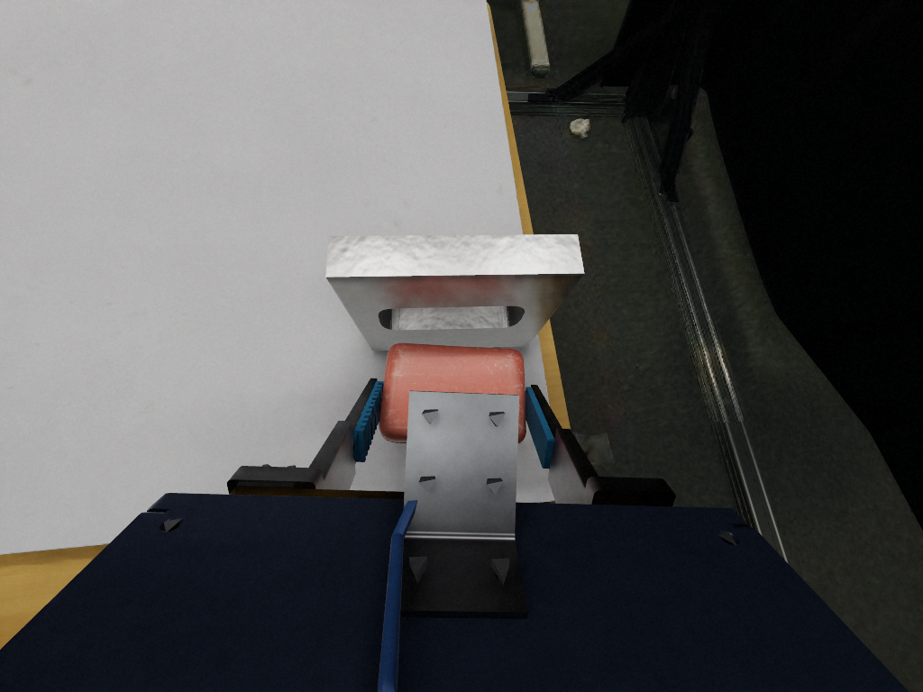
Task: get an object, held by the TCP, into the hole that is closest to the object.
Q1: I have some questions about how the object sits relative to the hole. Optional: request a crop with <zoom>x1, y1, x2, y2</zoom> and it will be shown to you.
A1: <zoom>370, 220, 670, 520</zoom>
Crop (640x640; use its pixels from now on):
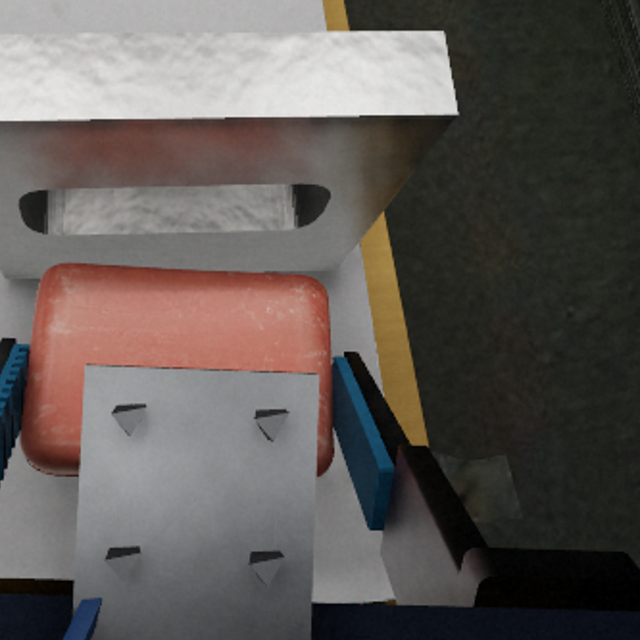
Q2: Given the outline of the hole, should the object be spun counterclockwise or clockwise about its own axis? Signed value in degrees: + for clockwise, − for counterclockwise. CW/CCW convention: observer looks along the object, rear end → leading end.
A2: 0.5
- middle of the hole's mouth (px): (174, 211)
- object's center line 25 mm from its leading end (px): (179, 364)
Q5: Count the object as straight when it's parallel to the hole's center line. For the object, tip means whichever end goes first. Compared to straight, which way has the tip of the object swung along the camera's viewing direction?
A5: Away from the camera
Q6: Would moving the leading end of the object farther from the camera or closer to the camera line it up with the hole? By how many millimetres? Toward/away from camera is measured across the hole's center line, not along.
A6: closer, 12.3 mm
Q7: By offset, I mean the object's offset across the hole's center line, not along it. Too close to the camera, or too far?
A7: Too far.
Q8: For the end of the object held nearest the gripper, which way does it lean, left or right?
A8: left
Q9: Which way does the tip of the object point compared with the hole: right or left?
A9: Right
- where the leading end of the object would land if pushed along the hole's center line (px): (181, 227)
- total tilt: 6.6 deg
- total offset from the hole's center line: 12.4 mm
